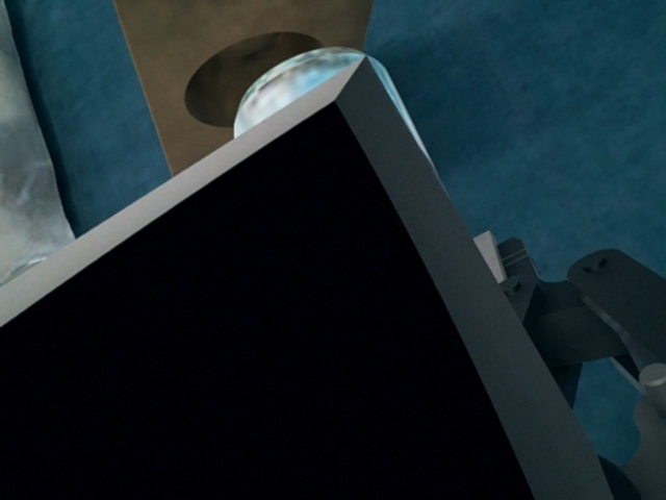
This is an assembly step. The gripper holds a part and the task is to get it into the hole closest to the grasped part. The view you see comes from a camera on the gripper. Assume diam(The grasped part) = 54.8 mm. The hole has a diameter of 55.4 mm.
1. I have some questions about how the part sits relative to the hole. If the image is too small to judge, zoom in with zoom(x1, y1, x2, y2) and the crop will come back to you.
zoom(110, 0, 440, 330)
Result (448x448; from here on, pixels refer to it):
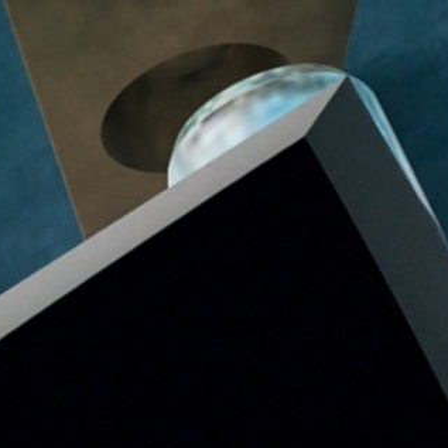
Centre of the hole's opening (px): (201, 114)
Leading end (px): (264, 127)
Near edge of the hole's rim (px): (174, 56)
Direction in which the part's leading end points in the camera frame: [-0.38, -0.89, 0.26]
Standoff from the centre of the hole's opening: 20.0 mm
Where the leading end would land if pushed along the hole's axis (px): (237, 62)
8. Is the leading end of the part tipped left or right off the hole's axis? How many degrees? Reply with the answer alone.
Left, 1°
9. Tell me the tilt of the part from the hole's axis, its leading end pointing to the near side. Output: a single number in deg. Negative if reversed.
+1
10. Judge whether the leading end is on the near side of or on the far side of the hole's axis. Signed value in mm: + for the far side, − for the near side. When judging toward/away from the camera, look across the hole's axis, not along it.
-15.8
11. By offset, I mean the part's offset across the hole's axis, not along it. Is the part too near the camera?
Yes
